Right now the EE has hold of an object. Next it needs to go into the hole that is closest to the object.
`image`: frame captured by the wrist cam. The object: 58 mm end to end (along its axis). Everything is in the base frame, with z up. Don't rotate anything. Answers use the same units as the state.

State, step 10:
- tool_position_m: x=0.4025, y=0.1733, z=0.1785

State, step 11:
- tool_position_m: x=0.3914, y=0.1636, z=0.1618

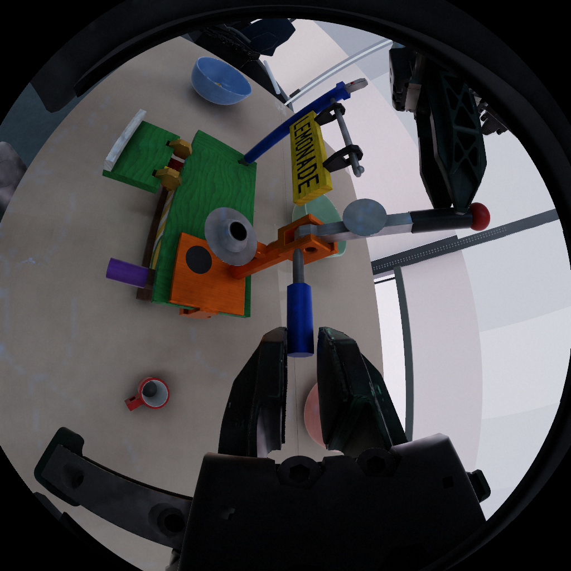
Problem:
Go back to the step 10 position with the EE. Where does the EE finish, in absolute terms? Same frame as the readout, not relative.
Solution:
x=0.4025, y=0.1733, z=0.1785
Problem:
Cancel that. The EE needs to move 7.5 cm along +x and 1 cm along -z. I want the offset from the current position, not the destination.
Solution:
x=0.0750, y=0.0000, z=-0.0100
